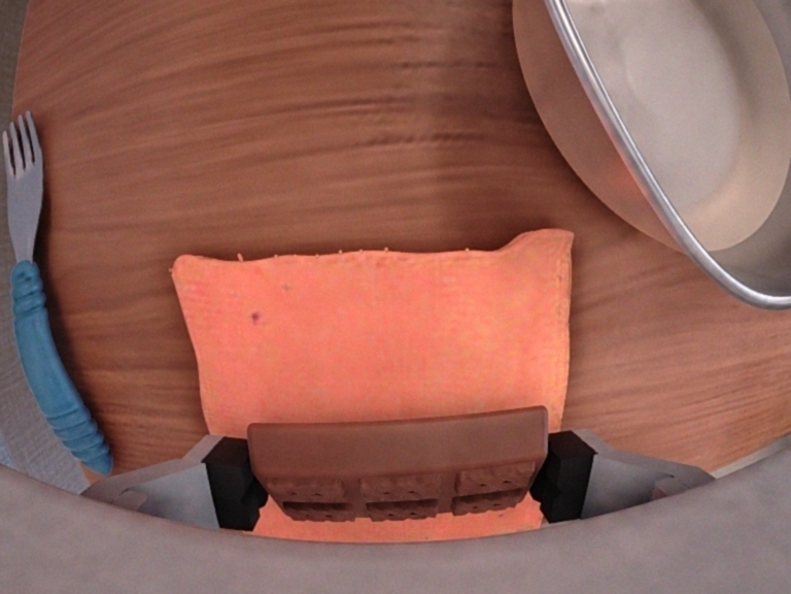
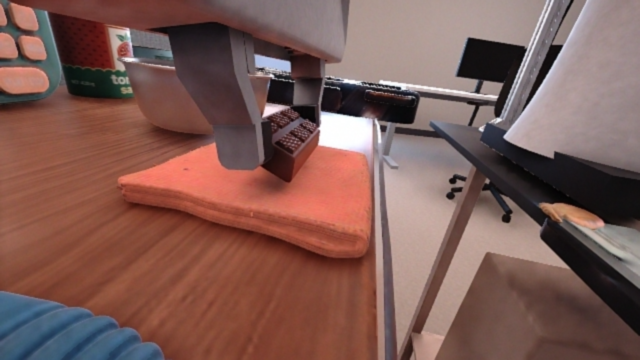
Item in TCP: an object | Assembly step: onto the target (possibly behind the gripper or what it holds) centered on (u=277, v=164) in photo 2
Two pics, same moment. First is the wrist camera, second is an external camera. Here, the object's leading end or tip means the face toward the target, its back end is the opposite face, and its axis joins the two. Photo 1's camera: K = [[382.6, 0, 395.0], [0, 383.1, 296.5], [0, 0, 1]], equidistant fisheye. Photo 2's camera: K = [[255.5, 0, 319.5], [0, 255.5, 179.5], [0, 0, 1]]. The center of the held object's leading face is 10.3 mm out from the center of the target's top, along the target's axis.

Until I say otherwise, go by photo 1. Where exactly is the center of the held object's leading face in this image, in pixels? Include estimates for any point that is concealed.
x=399, y=457

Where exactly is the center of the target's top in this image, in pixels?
x=381, y=436

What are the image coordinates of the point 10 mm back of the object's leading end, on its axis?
x=401, y=494

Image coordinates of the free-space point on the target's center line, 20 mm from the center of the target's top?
x=380, y=485

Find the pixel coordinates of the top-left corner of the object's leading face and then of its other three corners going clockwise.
x=244, y=421, x=548, y=403, x=519, y=473, x=286, y=487

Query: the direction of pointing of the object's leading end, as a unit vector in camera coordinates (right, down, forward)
[-0.03, -0.60, 0.80]

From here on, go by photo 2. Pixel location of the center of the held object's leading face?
x=280, y=144

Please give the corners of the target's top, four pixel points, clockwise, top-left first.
x=110, y=181, x=235, y=130, x=371, y=154, x=370, y=237

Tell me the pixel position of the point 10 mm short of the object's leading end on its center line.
x=288, y=129

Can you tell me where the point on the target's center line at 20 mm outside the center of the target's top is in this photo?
x=279, y=129

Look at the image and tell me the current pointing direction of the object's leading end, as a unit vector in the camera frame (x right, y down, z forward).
[-0.50, 0.76, 0.42]

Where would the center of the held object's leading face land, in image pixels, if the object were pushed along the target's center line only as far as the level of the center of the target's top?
x=279, y=161

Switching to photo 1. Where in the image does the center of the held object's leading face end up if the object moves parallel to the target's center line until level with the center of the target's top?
x=398, y=435

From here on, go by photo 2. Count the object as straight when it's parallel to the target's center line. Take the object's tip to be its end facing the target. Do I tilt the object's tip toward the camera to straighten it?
Yes.

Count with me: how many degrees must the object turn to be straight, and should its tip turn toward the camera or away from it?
7.8 degrees, toward the camera.

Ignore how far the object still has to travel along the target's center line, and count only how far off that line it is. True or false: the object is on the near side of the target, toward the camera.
False

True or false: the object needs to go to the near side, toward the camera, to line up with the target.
True

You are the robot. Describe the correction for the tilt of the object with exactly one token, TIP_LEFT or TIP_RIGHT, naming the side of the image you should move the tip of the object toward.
TIP_RIGHT

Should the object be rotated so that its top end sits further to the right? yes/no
no

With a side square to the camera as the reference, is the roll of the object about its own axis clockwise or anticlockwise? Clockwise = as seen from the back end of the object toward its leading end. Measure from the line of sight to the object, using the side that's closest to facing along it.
Clockwise

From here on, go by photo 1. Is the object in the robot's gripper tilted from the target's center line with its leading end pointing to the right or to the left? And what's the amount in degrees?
Left, 1.2 deg

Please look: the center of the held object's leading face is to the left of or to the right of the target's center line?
Right
